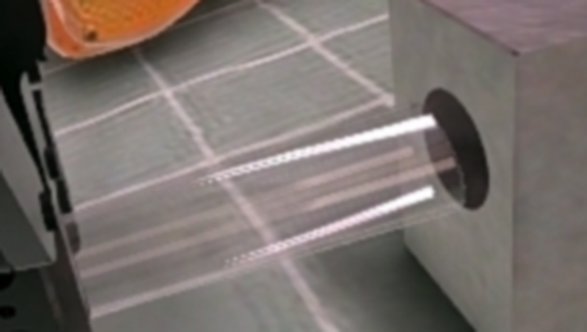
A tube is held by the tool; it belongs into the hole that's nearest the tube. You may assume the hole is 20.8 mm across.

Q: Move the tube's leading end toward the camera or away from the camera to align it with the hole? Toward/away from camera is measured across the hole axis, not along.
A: toward
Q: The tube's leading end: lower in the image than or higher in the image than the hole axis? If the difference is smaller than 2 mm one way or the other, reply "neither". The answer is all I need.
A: neither
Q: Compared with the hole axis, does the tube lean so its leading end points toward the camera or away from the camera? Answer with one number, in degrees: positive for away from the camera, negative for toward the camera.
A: -5
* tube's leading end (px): (434,154)
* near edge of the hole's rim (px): (482,141)
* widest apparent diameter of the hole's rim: 128 px
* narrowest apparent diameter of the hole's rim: 54 px
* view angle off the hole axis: 68°
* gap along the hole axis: 2.0 mm
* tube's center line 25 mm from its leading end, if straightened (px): (284,192)
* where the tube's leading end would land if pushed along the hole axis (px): (447,151)
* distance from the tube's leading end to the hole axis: 2.6 mm
